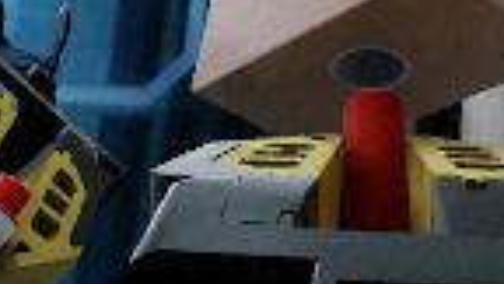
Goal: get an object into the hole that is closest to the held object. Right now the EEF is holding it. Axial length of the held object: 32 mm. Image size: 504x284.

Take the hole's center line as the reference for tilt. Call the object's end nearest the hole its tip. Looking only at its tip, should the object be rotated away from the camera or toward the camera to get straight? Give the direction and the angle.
Toward the camera, 5°
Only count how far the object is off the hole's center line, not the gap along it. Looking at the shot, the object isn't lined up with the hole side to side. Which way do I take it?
Left
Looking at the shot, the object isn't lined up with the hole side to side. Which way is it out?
Right
